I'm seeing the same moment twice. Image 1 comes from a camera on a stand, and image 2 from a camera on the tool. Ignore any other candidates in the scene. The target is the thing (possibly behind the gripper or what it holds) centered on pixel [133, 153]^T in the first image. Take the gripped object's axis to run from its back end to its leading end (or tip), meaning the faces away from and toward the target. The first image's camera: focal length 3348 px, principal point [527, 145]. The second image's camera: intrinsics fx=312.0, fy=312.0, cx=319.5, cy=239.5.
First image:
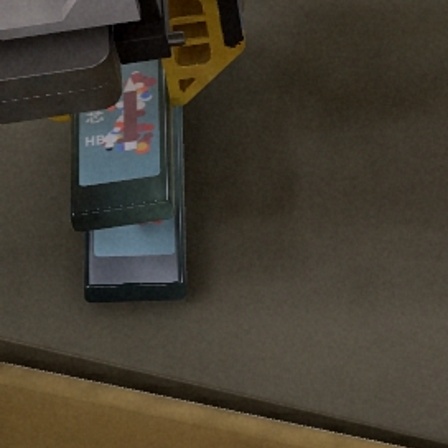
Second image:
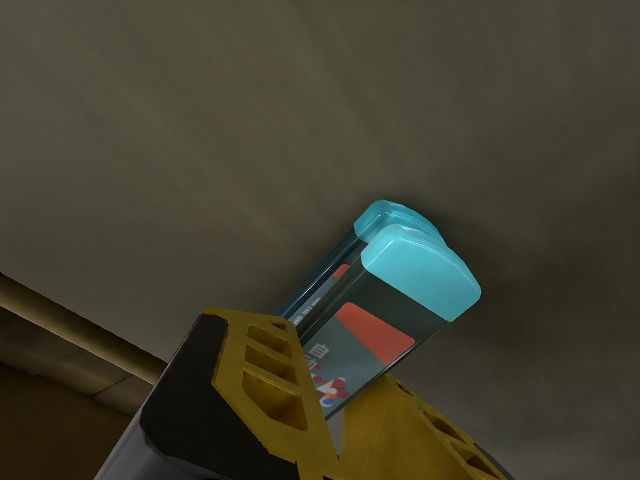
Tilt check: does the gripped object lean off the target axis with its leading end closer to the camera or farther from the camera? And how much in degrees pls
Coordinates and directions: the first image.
5° closer

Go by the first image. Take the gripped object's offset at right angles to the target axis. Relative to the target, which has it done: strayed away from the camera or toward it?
away

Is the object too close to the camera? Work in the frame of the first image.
No.

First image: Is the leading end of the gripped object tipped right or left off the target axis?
right

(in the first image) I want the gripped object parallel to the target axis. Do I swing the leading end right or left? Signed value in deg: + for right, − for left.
-8
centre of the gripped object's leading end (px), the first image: [123, 108]
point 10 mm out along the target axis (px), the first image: [132, 129]
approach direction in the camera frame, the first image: [-0.05, 0.72, 0.69]
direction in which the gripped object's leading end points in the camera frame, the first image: [0.10, 0.76, 0.64]
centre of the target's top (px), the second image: [317, 328]
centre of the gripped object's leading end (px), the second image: [318, 361]
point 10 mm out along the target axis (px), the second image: [318, 351]
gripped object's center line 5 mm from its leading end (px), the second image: [317, 373]
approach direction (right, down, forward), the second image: [-0.03, -0.60, 0.80]
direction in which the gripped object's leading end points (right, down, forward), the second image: [0.04, -0.48, 0.88]
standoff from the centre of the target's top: 16.2 mm
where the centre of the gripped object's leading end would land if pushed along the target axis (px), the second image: [317, 321]
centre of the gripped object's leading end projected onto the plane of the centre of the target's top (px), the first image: [125, 146]

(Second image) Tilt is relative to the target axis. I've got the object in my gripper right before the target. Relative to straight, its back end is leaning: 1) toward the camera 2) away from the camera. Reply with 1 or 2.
1

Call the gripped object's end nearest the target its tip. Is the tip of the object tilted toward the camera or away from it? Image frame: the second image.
away
